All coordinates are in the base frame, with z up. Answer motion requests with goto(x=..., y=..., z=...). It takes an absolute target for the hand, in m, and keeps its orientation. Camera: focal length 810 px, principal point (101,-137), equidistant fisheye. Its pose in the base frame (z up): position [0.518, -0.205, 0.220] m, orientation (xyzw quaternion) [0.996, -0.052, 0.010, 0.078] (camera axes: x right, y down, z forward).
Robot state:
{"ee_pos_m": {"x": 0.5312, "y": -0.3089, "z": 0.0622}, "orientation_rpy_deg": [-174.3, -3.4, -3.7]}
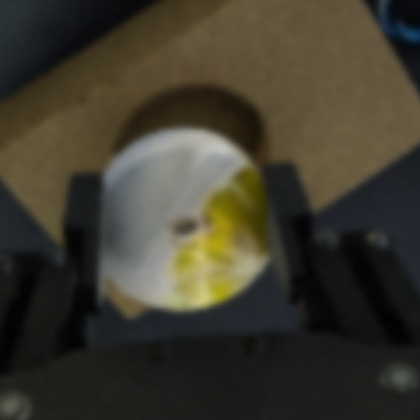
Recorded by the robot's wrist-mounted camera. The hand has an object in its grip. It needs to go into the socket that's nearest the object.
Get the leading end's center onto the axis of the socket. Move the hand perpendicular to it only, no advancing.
goto(x=0.5368, y=-0.3058, z=0.0622)
